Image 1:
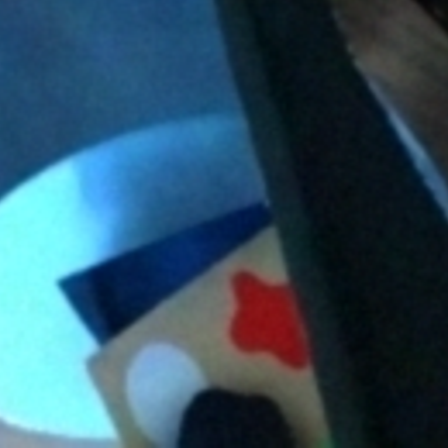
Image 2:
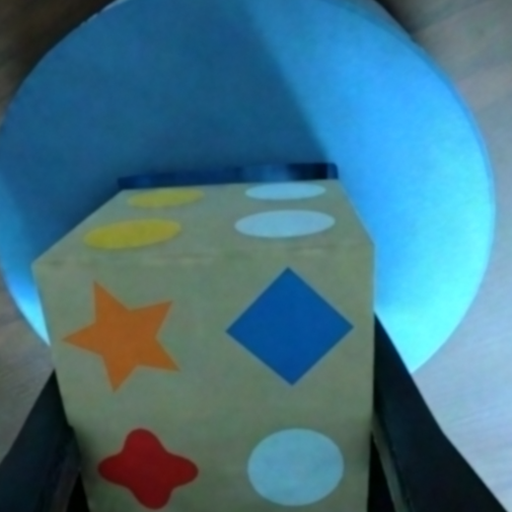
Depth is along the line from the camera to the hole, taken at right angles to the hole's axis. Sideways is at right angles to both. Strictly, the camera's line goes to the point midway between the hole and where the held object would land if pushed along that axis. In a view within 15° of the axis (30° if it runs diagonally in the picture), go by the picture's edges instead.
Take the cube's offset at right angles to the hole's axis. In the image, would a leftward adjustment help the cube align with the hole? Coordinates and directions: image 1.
No

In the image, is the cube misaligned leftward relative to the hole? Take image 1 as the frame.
Yes

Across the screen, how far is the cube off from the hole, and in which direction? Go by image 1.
1.0 mm to the left

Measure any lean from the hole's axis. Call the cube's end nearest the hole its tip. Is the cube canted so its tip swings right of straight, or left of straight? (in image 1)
Left
